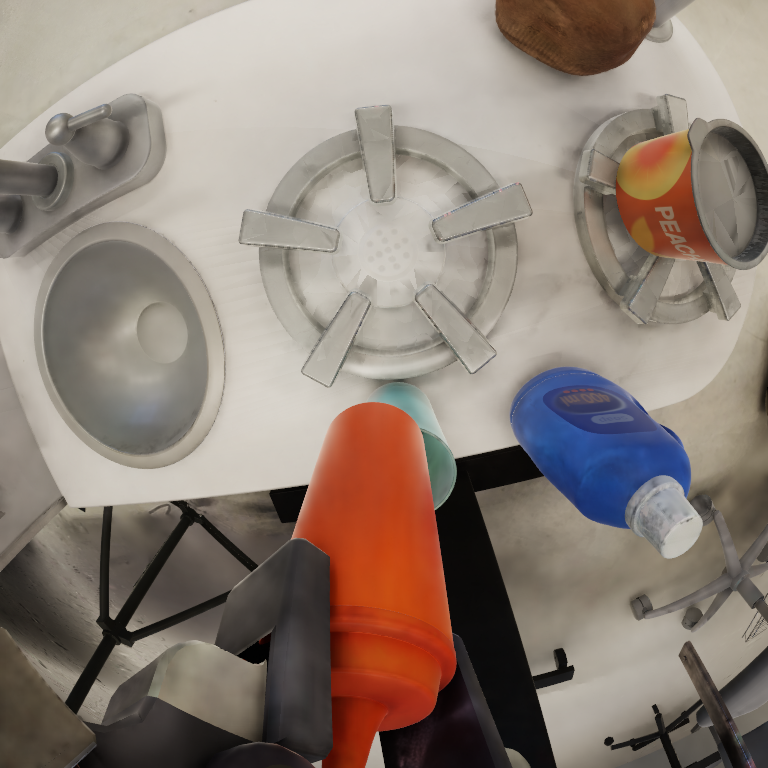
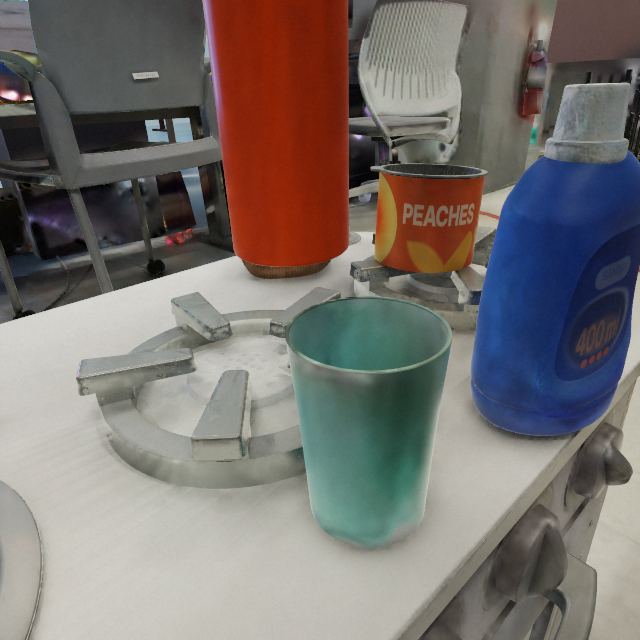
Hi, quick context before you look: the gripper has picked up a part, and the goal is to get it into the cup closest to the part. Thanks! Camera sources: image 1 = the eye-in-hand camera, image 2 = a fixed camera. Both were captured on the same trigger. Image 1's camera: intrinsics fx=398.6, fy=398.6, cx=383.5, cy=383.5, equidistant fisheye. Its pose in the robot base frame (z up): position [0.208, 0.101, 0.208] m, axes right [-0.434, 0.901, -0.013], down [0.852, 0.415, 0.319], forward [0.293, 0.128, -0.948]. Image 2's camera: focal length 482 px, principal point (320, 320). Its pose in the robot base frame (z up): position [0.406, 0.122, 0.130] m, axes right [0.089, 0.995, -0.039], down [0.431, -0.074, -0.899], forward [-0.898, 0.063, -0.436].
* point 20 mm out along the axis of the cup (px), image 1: (401, 505)
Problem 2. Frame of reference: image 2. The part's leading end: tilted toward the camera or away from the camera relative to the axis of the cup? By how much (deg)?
1° away
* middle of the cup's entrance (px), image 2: (367, 328)
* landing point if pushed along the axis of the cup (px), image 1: (376, 423)
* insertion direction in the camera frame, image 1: [0.01, -0.32, 0.95]
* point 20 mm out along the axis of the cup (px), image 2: (367, 261)
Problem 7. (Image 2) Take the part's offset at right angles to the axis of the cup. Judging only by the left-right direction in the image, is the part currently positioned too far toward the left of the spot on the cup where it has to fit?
Yes
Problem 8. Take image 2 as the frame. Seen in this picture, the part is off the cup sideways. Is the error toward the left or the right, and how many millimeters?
Toward the left, 21 mm
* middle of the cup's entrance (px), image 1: (400, 477)
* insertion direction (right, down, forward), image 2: [0.04, 0.90, 0.44]
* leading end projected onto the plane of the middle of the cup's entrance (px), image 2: (295, 307)
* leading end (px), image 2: (291, 247)
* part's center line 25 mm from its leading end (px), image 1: (370, 488)
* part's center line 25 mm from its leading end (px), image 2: (286, 160)
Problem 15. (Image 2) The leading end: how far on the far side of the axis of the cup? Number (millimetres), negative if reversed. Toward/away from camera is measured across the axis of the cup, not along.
16
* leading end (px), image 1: (374, 446)
